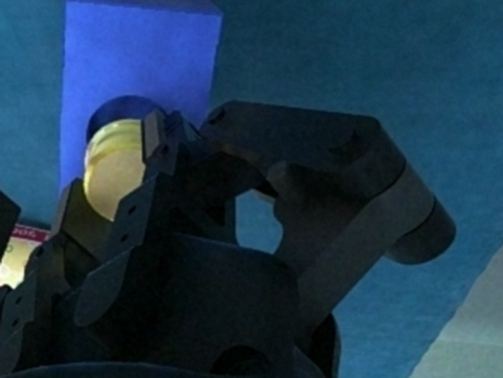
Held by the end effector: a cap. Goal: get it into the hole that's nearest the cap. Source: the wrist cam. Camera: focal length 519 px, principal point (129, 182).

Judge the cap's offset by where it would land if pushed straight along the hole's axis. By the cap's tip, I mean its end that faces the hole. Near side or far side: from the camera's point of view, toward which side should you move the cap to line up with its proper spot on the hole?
Near side

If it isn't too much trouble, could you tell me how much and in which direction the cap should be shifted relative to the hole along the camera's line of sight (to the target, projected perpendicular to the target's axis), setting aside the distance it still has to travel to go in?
4 mm toward the camera
